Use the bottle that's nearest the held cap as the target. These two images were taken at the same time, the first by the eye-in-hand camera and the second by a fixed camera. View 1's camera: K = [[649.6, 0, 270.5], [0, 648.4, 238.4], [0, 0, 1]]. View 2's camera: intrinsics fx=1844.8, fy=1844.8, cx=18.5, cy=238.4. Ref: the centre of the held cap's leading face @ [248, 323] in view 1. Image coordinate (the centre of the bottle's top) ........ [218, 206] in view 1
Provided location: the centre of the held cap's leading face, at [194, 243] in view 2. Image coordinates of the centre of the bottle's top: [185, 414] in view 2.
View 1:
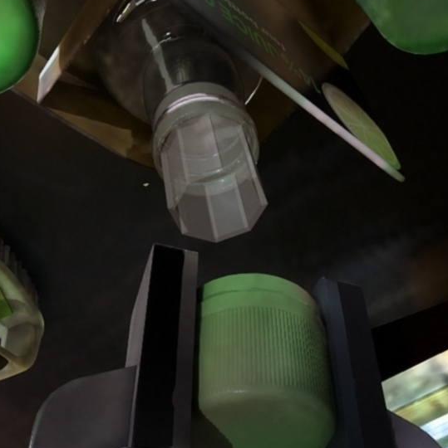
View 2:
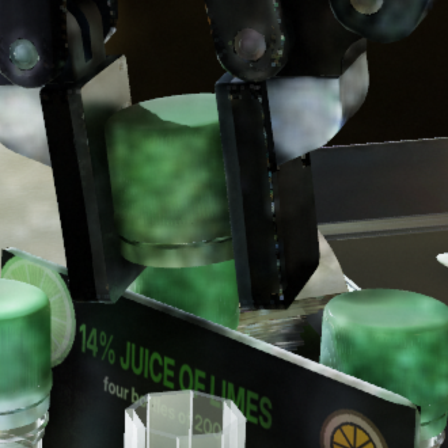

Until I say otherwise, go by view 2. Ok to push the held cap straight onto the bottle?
No. Tilt the held cap's back end 8 degrees to the right, pivoting on its leading end. Then slide it straight on.
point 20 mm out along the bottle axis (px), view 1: [234, 276]
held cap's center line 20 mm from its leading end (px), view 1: [252, 425]
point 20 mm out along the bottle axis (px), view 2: [189, 306]
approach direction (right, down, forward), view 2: [0.00, 0.94, 0.33]
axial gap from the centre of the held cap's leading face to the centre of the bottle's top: 31 mm
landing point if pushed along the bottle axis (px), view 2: [188, 414]
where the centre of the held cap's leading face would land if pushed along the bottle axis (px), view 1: [221, 206]
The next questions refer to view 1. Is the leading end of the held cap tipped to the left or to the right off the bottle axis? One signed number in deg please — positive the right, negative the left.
8
